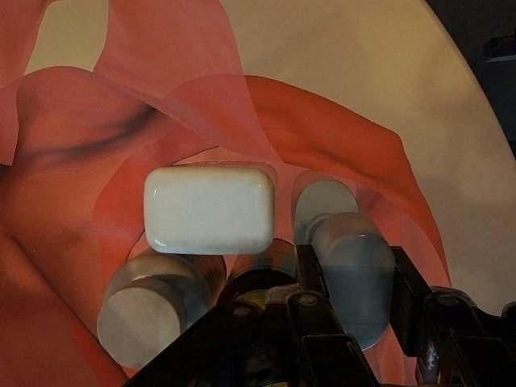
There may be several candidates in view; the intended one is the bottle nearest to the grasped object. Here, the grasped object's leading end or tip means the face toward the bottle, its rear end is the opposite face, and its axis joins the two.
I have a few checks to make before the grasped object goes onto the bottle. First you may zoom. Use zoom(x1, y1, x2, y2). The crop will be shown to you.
zoom(260, 177, 470, 387)
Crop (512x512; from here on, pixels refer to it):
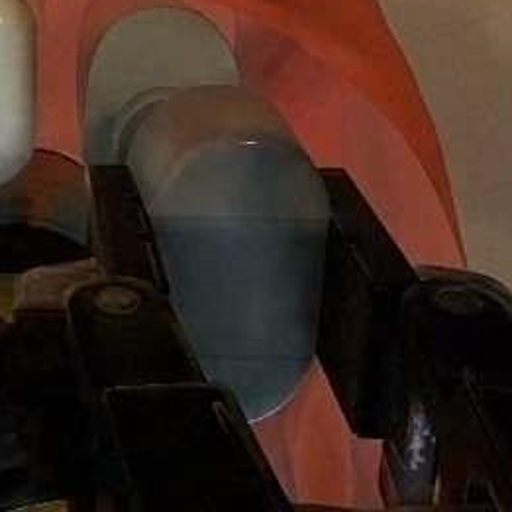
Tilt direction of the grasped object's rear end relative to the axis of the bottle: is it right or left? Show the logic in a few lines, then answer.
Leading end at (207, 221)
20 mm back along its center line: (232, 287)
If it were straight, that would be at (225, 260)
The difference has a component of 8.8 px right
At about 7.31 px/mm, that's 8.8 / 7.31 = 1.2 mm
Its rear end leans asin(1.2 / 20) = 3° that way, so its leading end points left
Answer: right
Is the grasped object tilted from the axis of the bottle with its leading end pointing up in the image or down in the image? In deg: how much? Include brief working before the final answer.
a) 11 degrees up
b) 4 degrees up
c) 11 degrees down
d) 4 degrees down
Leading end at (207, 221)
20 mm back along its center line: (232, 287)
If it were straight, that would be at (225, 260)
The difference has a component of 27.4 px down in the image
At about 7.05 px/mm, that's 27.4 / 7.05 = 3.9 mm
Its rear end leans asin(3.9 / 20) = 11° that way, so its leading end points up in the image
Answer: a
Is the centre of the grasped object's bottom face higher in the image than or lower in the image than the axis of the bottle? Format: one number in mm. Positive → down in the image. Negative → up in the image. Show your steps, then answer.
Leading end at (207, 221), bottle at (172, 154)
Gap along the axis ≈ 6.3 mm
Pushed straight on, it lands at (202, 211)
Its miss has a component of 56.8 px down in the image
Scale that way ≈ 6.09 px/mm
Offset = 56.8 / 6.09 = 9.3 mm
Answer: +9.3
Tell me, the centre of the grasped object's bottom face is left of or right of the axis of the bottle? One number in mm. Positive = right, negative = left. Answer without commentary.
+4.9
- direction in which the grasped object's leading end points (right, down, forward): [0.01, -0.29, 0.96]
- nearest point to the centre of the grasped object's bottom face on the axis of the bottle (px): (176, 162)
